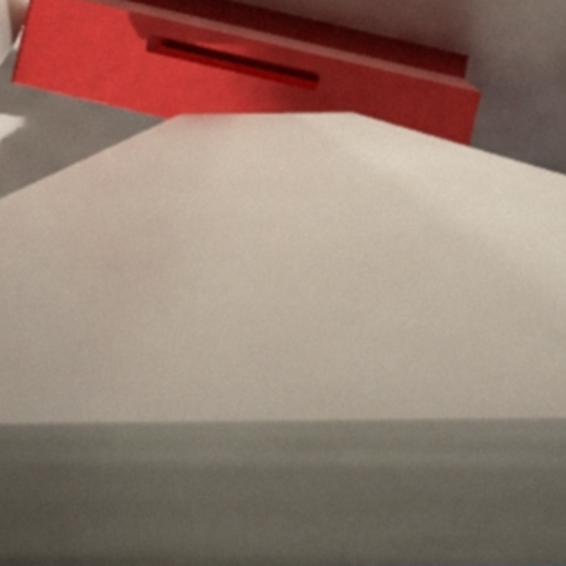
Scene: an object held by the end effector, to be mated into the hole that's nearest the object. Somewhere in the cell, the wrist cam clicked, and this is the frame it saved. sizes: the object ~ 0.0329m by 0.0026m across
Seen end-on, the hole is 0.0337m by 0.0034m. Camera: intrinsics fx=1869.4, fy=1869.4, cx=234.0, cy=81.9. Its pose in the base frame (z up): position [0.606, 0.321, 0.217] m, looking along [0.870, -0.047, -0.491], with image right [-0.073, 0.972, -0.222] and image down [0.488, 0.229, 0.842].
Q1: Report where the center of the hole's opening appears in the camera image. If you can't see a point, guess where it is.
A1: (232, 62)
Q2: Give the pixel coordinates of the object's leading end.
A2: (266, 120)
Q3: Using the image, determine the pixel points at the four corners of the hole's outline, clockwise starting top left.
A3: (148, 33), (320, 74), (316, 91), (144, 51)
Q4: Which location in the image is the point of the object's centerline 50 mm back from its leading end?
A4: (269, 127)
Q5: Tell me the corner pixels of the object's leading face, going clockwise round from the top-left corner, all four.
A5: (177, 114), (356, 112), (356, 126), (177, 128)
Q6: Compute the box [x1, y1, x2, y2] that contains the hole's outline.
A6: [144, 33, 320, 91]
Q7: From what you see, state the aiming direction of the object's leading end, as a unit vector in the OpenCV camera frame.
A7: [0.01, 0.00, 1.00]
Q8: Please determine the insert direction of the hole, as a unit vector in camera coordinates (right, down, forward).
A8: [0.06, -0.05, 1.00]
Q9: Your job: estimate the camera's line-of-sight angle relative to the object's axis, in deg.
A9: 1°
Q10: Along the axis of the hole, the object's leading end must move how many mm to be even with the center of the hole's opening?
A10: Can't tell exactly when looking along the axis: about 0 to 17 mm. A look from the side would settle it.
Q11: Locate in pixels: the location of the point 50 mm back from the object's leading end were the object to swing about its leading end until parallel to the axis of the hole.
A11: (252, 142)
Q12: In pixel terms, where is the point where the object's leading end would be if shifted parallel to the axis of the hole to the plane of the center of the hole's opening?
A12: (269, 115)
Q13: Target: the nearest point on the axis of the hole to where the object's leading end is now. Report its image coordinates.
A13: (228, 65)
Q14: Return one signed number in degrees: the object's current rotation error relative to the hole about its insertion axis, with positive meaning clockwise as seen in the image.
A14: -14
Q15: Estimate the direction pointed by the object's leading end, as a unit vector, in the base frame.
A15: [0.87, -0.04, -0.49]
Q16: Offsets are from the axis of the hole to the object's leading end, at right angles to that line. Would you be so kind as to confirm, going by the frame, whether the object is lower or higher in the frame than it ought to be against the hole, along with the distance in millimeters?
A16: Lower, 10.1 mm
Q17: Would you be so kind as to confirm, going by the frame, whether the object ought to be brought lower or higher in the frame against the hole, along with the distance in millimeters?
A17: Higher, 10.1 mm
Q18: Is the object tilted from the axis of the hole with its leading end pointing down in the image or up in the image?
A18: down
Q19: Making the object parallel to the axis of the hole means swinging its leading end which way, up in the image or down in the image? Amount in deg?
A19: up, 3°
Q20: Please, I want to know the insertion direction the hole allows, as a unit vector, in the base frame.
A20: [0.84, 0.00, -0.54]
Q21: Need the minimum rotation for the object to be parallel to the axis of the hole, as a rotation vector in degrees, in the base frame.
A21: [1, 3, 2]
